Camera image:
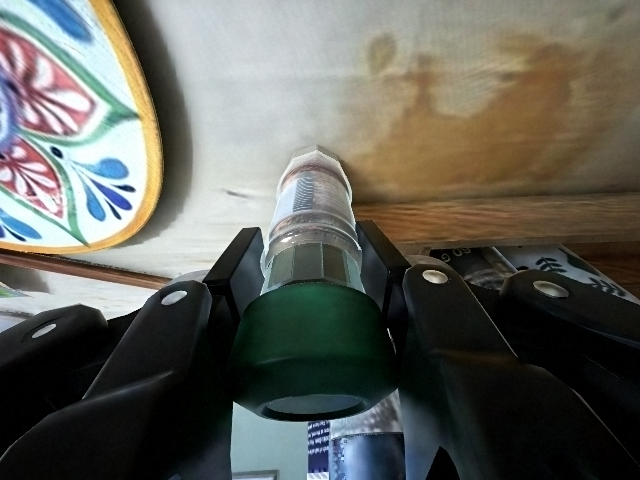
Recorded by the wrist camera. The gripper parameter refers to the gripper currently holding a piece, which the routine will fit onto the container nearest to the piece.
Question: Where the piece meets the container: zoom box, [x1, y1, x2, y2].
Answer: [190, 190, 460, 460]
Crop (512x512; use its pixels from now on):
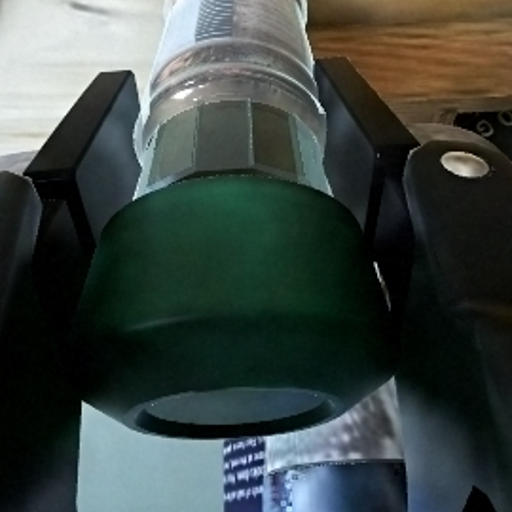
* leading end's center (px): (232, 255)
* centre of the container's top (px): (233, 226)
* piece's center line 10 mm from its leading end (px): (234, 326)
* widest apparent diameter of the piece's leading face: 265 px
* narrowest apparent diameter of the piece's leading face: 135 px
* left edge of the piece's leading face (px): (101, 259)
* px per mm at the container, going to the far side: 3.1
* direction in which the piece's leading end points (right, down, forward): [-0.05, -0.64, 0.76]
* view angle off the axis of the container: 59°
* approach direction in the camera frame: [-0.02, -0.64, 0.76]
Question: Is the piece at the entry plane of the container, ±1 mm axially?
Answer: no
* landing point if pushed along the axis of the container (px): (232, 213)
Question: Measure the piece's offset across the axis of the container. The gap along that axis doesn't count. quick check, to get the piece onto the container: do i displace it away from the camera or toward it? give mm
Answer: away from the camera, 4 mm
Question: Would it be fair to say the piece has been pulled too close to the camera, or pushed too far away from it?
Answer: pulled
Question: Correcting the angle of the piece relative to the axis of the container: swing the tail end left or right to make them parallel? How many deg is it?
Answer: 1° left
